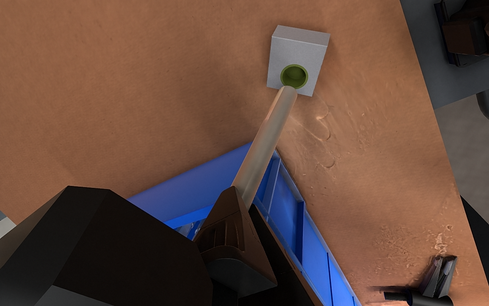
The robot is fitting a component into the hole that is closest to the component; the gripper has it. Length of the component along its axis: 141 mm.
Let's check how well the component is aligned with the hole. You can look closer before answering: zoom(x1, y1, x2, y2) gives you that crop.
zoom(240, 50, 340, 150)
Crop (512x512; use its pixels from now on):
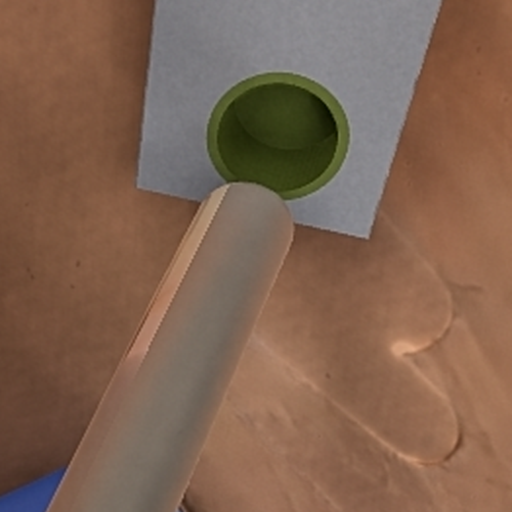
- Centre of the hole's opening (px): (276, 139)
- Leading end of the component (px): (248, 218)
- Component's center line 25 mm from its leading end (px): (205, 310)
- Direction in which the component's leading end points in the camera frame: [0.39, -0.77, 0.50]
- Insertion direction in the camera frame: [0.32, -0.75, 0.58]
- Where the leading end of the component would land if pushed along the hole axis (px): (273, 147)
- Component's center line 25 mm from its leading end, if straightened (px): (217, 304)
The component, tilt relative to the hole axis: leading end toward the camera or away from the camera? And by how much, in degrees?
5 degrees toward
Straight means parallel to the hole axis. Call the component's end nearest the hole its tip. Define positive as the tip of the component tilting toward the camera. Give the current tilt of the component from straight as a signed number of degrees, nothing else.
5
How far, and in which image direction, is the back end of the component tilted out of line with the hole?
4° to the left
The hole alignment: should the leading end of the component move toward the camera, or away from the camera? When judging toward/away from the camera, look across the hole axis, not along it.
Toward
